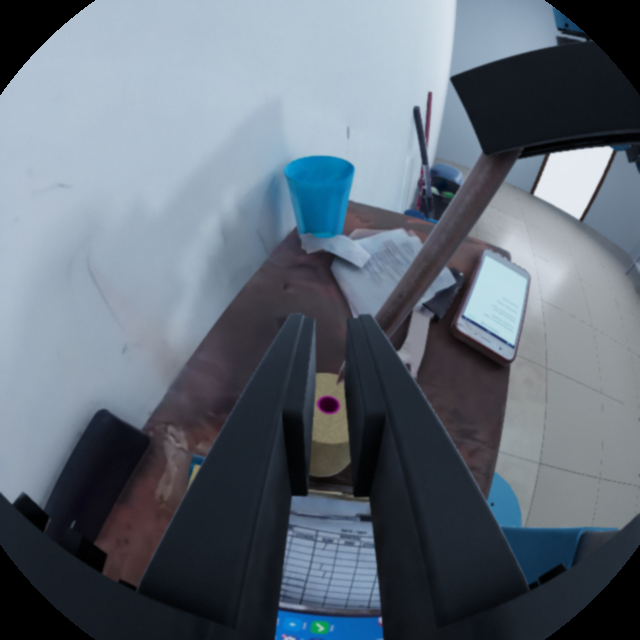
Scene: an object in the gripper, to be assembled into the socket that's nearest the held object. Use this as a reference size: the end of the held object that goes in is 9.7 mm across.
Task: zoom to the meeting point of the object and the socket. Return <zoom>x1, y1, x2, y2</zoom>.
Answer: <zoom>280, 350, 380, 450</zoom>
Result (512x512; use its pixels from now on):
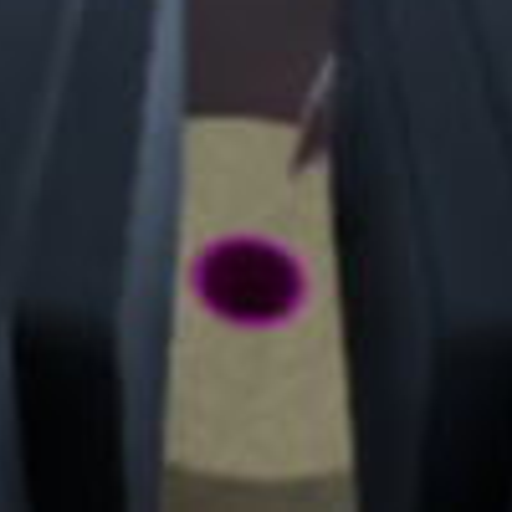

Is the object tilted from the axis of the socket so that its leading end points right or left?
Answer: Left

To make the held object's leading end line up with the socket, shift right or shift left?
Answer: Left

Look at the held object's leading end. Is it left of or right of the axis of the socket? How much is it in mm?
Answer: Right, 1.6 mm
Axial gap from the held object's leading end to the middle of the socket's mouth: 16.7 mm
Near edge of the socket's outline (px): (239,318)
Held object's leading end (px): (291,175)
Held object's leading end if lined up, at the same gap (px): (274,177)
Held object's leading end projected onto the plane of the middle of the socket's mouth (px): (265,278)
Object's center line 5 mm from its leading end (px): (312,149)
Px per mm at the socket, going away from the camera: 7.3
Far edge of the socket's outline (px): (258,244)
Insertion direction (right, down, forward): [-0.12, 0.82, 0.56]
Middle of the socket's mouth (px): (249,280)
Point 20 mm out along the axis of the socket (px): (279,154)
